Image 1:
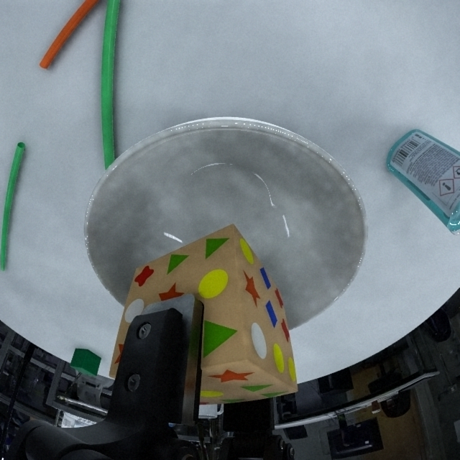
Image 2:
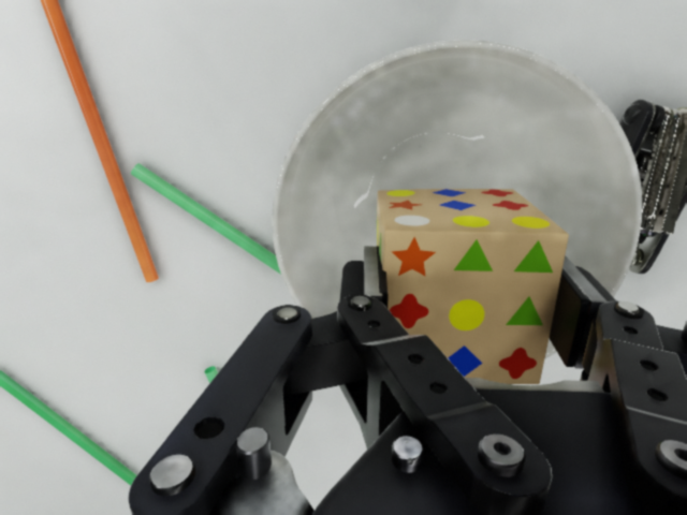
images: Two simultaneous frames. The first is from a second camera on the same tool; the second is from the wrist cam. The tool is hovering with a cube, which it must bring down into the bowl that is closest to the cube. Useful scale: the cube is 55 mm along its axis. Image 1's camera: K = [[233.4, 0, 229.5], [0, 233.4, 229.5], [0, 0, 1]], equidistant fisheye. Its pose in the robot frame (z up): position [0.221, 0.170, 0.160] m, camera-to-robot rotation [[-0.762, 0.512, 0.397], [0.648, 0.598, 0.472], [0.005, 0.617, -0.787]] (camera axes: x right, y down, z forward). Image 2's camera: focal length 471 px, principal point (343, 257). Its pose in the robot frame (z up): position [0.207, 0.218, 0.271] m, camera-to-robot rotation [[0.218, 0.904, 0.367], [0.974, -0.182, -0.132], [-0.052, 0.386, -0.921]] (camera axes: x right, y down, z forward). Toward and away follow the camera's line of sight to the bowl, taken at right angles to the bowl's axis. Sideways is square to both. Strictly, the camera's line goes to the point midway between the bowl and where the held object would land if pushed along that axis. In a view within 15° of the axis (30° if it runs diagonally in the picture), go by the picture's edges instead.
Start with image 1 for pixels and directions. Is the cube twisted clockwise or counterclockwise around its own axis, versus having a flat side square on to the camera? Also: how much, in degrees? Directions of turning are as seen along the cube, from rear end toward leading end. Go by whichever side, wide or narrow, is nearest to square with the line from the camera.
Counterclockwise, 33°
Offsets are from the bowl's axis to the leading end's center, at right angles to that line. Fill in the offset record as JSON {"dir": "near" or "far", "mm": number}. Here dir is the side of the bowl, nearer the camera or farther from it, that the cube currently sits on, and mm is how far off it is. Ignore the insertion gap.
{"dir": "near", "mm": 1.6}
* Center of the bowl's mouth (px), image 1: (224, 277)
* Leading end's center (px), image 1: (212, 281)
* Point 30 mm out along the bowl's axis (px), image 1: (224, 329)
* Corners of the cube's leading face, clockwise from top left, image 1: (136, 266), (234, 221), (281, 292), (198, 318)
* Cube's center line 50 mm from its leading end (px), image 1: (209, 381)
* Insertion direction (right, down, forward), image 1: [0.00, -0.62, 0.79]
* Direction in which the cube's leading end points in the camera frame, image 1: [-0.03, -0.61, 0.79]
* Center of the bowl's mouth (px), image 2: (451, 237)
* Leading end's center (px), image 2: (440, 251)
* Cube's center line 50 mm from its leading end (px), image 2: (463, 306)
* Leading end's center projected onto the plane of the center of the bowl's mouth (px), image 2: (439, 247)
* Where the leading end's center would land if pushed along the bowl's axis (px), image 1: (212, 274)
